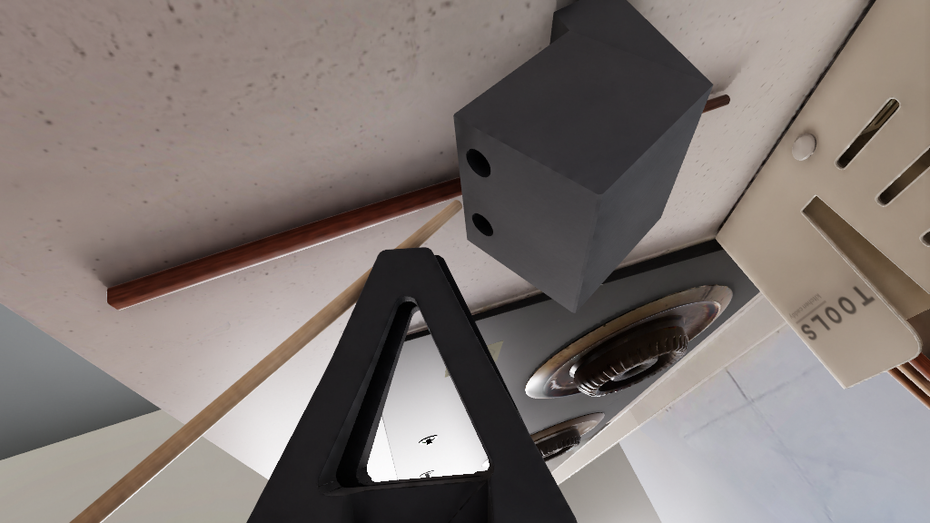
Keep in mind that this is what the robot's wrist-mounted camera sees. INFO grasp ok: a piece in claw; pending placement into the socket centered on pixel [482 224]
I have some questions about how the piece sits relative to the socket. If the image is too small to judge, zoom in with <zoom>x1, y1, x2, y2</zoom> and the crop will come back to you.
<zoom>410, 120, 560, 270</zoom>
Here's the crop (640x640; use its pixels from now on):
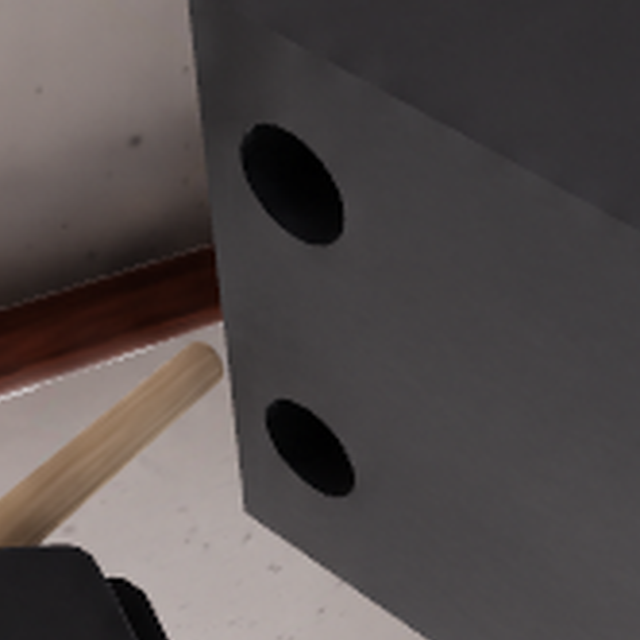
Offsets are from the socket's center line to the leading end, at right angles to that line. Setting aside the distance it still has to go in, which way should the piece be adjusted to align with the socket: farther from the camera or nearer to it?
Farther
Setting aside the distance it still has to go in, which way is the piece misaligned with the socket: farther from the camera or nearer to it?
Nearer
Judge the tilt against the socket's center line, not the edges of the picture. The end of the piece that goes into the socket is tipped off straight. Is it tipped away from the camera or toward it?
toward
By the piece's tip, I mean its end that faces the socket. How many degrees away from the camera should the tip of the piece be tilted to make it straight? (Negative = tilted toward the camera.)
8.3°
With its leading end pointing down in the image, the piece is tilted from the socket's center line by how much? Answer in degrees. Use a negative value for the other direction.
-0.3
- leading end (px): (212, 355)
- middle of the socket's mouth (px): (309, 448)
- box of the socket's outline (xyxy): [264, 398, 354, 497]
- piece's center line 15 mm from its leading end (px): (53, 492)
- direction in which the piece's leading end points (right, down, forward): [0.72, -0.65, 0.25]
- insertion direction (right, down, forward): [0.68, -0.62, 0.39]
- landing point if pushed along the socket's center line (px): (257, 318)
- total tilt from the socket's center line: 8.3°
